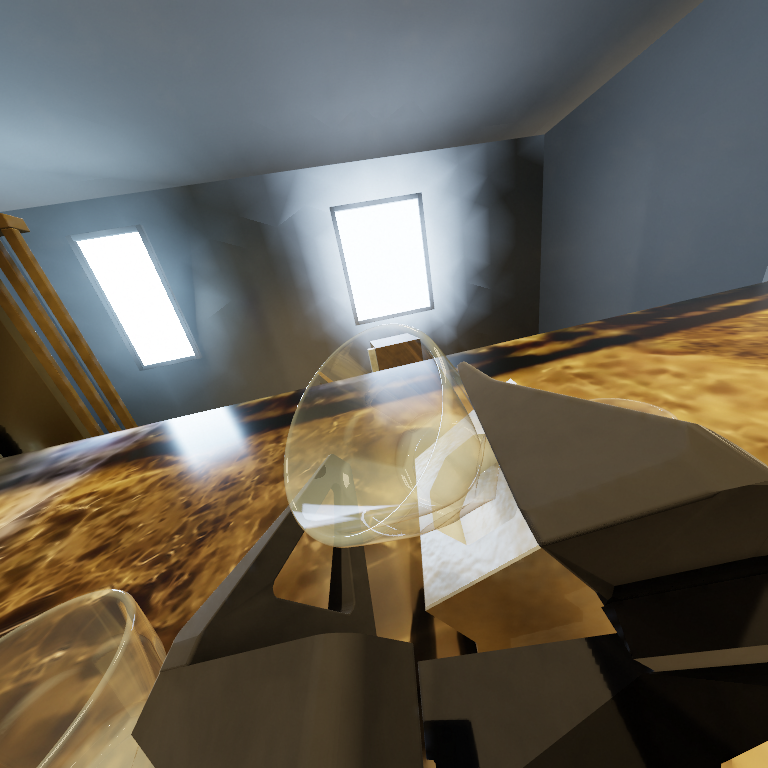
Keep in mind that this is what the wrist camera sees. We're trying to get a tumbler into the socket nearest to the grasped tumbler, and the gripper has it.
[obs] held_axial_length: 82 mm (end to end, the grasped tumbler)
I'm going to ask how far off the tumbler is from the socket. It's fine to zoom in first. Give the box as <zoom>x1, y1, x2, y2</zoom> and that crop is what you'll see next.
<zoom>280, 310, 600, 630</zoom>
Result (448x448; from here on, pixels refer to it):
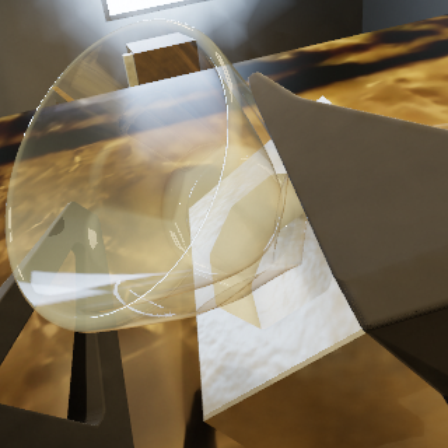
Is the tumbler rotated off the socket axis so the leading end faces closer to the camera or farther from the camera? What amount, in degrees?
farther, 30.7°
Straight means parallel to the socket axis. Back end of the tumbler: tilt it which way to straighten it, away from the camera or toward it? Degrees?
Away from the camera, 30.7°
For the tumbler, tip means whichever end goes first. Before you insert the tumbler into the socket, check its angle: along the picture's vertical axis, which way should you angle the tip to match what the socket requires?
Down
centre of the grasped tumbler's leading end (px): (235, 210)
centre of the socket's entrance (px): (268, 237)
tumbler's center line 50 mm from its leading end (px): (166, 179)
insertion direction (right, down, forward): [0.75, 0.63, 0.19]
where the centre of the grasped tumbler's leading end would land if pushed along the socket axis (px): (268, 237)
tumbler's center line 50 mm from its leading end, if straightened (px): (145, 138)
